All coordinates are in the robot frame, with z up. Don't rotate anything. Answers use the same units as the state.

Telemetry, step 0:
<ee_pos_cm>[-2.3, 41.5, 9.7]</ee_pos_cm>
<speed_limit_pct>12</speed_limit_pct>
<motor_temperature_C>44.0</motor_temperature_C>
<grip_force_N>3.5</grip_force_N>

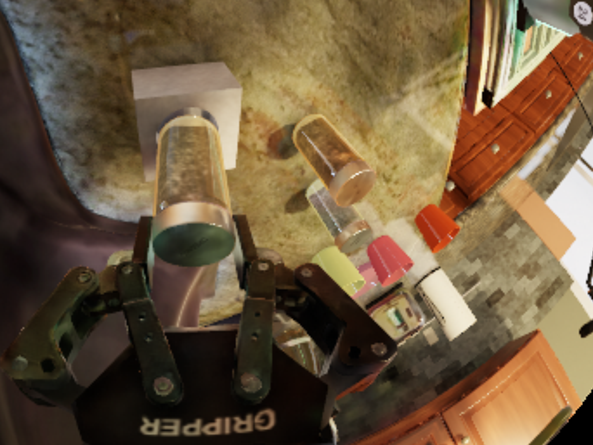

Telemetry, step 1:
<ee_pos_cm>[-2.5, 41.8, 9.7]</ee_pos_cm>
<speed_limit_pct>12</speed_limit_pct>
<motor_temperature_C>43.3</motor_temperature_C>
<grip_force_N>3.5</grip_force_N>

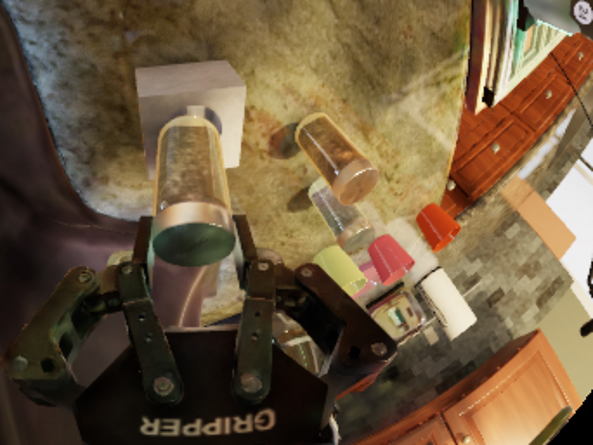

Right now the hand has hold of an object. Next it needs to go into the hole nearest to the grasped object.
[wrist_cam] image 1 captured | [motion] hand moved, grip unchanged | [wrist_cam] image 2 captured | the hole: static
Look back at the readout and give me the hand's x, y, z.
[-2.5, 41.8, 9.7]
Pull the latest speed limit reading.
12%
